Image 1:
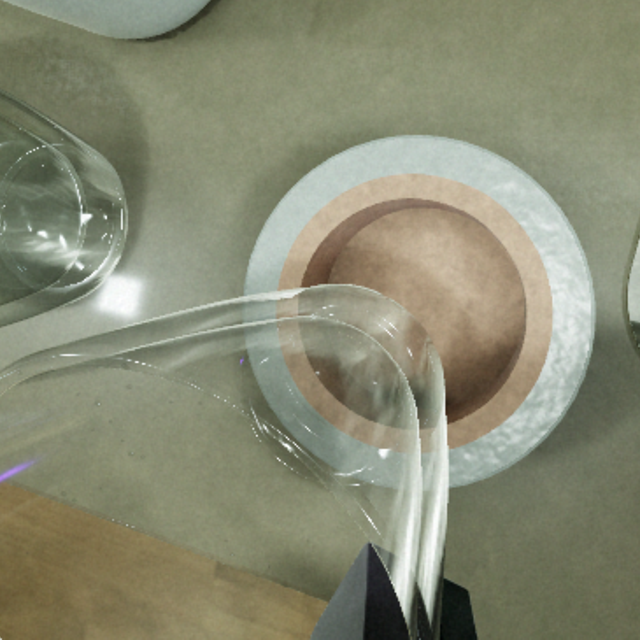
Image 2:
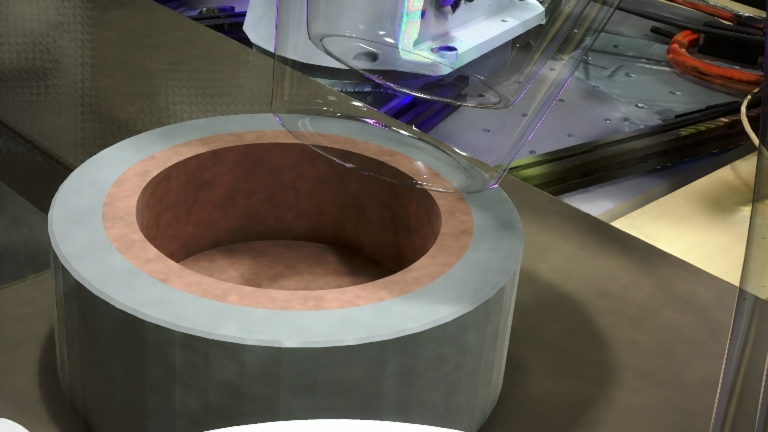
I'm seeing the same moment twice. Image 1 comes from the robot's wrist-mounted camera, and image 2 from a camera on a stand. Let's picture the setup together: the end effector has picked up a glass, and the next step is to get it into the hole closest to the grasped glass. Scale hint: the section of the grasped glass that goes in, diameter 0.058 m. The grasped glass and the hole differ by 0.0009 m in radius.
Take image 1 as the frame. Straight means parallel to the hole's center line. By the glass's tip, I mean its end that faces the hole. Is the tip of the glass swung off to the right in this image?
Yes.
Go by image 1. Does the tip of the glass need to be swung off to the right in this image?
No.
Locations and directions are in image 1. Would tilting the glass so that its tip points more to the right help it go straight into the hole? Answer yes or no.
no
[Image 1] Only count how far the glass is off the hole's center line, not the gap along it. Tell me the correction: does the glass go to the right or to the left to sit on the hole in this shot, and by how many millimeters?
To the right, 12.0 millimeters
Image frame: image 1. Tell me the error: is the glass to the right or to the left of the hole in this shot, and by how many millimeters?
To the left, 12.0 millimeters
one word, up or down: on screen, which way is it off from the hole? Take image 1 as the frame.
down
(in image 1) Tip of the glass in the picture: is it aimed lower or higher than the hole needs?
higher
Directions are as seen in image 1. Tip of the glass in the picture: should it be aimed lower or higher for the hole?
lower
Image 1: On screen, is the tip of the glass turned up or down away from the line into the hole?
up
